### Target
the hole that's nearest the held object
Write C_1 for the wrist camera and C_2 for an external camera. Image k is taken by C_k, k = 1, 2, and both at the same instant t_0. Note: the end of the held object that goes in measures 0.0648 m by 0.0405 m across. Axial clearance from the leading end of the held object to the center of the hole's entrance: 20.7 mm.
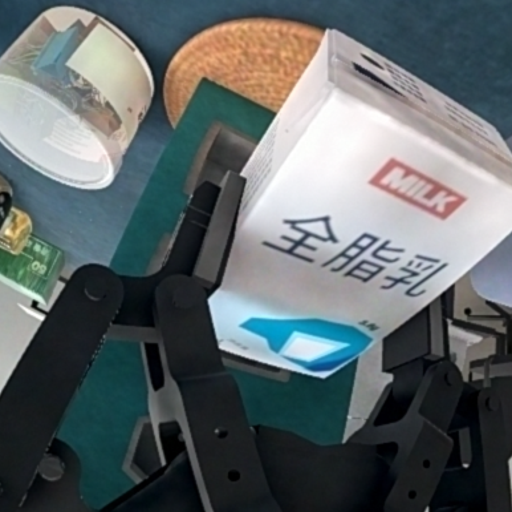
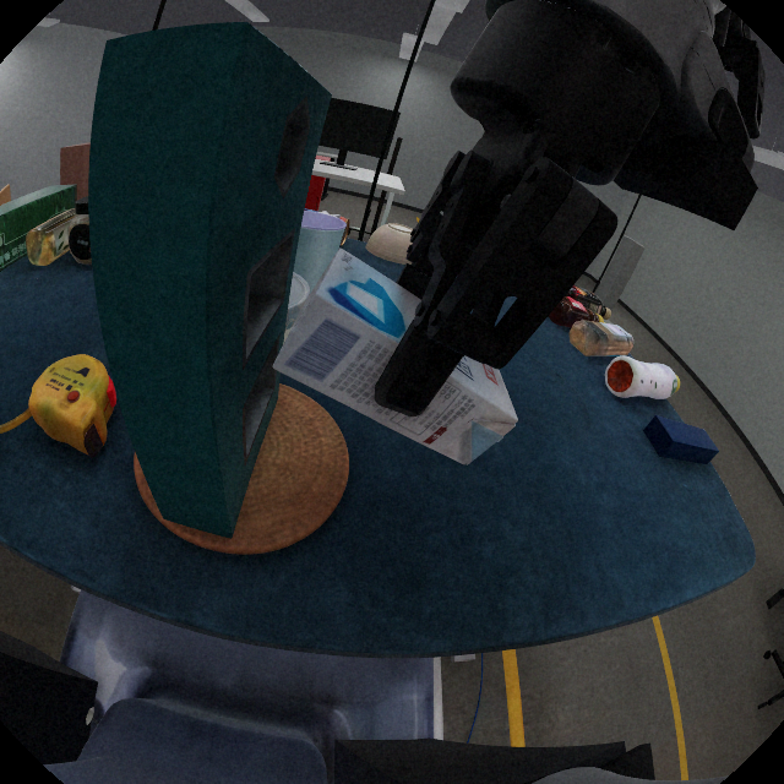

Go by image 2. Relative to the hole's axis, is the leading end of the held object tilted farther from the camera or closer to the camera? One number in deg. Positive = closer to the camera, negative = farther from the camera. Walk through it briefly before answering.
If it were straight, the held object would be seen about 83° from end-on
It's seen about 91° from end-on
Its tail end leans 91 - 83 = 8° farther from the camera, so its leading end points closer to the camera
=> 8
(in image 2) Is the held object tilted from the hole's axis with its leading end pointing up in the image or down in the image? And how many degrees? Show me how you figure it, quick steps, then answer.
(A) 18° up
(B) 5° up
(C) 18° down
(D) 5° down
Leading end at x=308, y=299
50 mm back along its center line: x=396, y=352
If it were straight, that would be at x=412, y=324
The difference has a component of 31.8 px down in the image
At about 2.07 px/mm, that's 31.8 / 2.07 = 15.4 mm
Its tail end leans asin(15.4 / 50) = 18° that way, so its leading end points up in the image
=> A
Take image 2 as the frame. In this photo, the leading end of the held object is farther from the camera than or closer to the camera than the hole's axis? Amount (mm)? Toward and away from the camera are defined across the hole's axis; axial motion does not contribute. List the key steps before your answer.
Image 2: leading end at x=308, y=299, hole at x=270, y=289
Image 1: leading end at x=257, y=316, hole at x=224, y=310
Let g be the gap along the axis, d the offset away from image 2's camera, and s the offset downward in image 2
s ≈ 1.0 mm
In image 2 it looks 18.2 mm out along the axis: 0.97 g + 0.23 d = 18.2
In image 1 it looks 8.1 mm across the axis (down is positive): -0.95 d - 0.31 s = 8.1
Solving: g = 20.9 mm, d = -8.9 mm
=> 8.9 mm closer
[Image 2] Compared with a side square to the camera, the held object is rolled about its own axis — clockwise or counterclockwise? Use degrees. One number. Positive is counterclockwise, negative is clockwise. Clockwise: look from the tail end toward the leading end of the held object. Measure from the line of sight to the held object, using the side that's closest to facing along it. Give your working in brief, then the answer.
Across its leading end, its midline runs from x=289, y=331 to x=330, y=264
Square to the camera, that would run from x=286, y=337 to x=331, y=262
So it's rolled about 26° counterclockwise
=> 26
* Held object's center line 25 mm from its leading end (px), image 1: x=286, y=285
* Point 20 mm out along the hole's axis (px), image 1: x=239, y=303
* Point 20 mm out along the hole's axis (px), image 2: x=309, y=297
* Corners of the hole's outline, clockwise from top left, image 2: x=250, y=274, x=292, y=234, x=282, y=300, x=245, y=360
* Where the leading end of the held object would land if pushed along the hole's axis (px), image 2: x=265, y=291
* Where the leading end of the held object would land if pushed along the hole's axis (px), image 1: x=240, y=322
